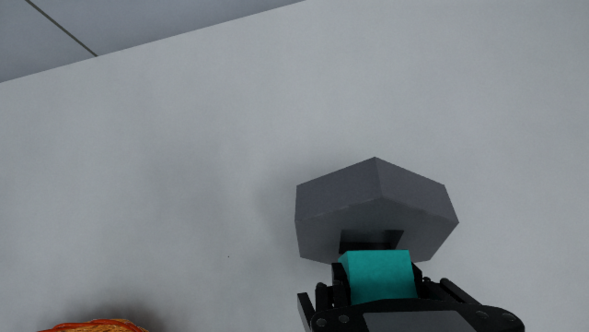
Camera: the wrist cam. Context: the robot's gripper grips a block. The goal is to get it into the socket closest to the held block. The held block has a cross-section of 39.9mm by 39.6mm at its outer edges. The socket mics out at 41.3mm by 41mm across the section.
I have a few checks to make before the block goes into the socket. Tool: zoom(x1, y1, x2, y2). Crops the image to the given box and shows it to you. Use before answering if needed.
zoom(320, 192, 460, 332)
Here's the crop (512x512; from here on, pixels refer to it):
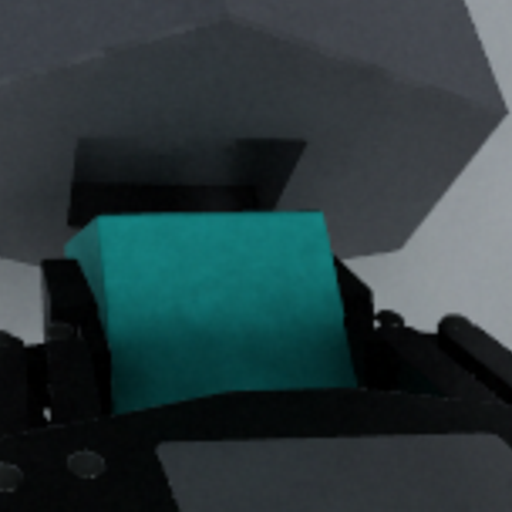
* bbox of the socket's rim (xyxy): [66, 136, 308, 231]
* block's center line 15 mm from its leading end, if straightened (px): (192, 307)
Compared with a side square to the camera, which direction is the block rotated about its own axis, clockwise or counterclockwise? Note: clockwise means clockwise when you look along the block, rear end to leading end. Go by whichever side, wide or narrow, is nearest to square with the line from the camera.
clockwise
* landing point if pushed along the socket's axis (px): (176, 187)
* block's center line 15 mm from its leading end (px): (193, 311)
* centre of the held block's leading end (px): (181, 227)
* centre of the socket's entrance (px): (176, 187)
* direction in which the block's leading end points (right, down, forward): [-0.02, -0.90, 0.44]
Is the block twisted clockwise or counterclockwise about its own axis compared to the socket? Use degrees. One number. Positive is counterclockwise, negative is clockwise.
-4.6
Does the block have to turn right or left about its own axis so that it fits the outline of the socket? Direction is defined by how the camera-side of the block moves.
left
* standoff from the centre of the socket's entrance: 8.2 mm
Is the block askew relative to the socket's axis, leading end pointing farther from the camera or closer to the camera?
closer
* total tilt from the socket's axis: 15.4 deg
